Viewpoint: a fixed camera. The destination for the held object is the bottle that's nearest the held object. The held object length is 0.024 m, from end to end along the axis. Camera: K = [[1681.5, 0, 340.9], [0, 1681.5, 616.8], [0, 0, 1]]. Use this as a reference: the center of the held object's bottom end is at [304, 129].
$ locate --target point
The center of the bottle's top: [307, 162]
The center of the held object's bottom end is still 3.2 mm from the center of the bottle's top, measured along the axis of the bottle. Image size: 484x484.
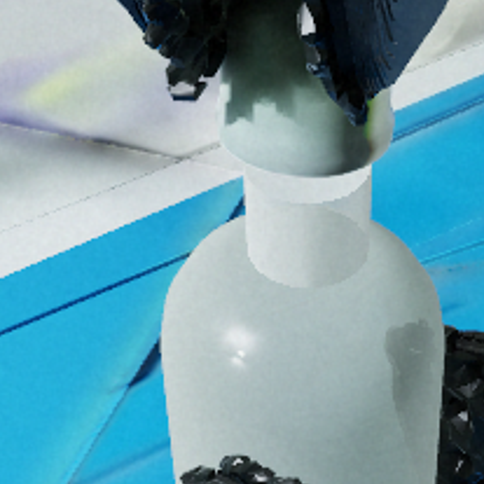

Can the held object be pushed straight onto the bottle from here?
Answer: No. Swing the held object's rear end 2° to the left and 6° nearer to the camera, pivoting on its lower end. Then guide it straight on.

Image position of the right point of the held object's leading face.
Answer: [394, 131]

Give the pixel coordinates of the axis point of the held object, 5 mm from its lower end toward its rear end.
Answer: [306, 74]

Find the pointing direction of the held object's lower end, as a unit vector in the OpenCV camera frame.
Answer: [-0.04, 0.68, 0.73]

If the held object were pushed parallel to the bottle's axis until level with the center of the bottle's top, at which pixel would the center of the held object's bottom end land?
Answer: [305, 161]

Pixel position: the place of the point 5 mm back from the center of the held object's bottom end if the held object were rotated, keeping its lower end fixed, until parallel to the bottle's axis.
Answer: [304, 77]

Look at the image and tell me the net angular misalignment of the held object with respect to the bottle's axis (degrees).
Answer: 6°
